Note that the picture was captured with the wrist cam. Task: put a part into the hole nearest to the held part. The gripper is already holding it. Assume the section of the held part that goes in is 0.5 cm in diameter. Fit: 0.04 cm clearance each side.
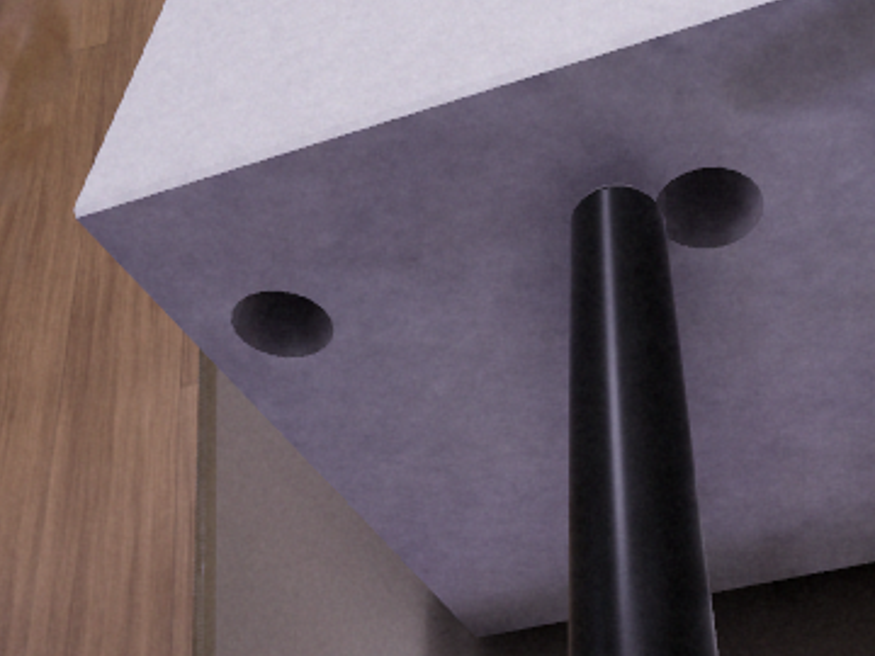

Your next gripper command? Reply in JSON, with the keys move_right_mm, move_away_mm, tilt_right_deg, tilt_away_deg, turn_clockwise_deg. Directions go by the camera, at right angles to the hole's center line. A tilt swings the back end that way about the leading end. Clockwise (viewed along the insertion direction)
{"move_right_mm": 4.7, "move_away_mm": 4.4, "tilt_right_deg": -1, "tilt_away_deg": 4, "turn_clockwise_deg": 0}
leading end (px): (616,212)
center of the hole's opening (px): (708,209)
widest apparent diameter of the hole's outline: 110 px
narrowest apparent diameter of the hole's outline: 80 px
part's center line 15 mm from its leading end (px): (630,455)
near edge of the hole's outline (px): (706,167)
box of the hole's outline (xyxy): [654, 167, 763, 248]
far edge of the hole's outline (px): (710,248)
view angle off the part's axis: 39 deg
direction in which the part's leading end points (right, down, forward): [-0.03, -0.68, 0.74]
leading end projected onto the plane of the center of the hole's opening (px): (613,154)
